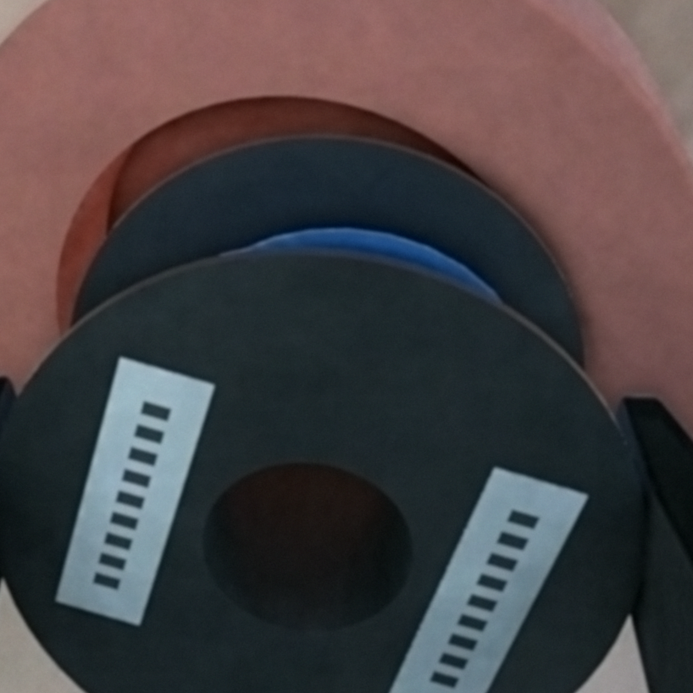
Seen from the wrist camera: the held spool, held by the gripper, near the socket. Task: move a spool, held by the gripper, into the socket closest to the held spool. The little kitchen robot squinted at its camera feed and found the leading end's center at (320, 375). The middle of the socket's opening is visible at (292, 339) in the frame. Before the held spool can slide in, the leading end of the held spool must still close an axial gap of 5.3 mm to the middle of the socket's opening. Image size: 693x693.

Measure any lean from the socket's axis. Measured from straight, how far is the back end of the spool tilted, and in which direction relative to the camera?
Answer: 2°, toward the camera
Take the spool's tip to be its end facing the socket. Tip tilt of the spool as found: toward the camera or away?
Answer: As found, the tip is tilted 2° away from the camera.
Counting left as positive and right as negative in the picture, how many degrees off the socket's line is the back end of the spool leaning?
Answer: -7°
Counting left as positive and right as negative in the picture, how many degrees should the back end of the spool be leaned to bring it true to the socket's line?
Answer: 7°
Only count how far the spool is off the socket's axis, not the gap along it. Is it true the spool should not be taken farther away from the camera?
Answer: Yes
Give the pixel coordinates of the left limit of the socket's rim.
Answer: (60, 255)
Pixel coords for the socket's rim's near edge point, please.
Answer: (370, 110)
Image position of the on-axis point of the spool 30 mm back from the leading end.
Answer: (309, 512)
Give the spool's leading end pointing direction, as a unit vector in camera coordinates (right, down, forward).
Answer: [0.11, -0.41, 0.91]
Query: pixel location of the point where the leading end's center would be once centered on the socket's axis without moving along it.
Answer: (285, 357)
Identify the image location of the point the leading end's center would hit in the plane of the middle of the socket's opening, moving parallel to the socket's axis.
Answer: (326, 357)
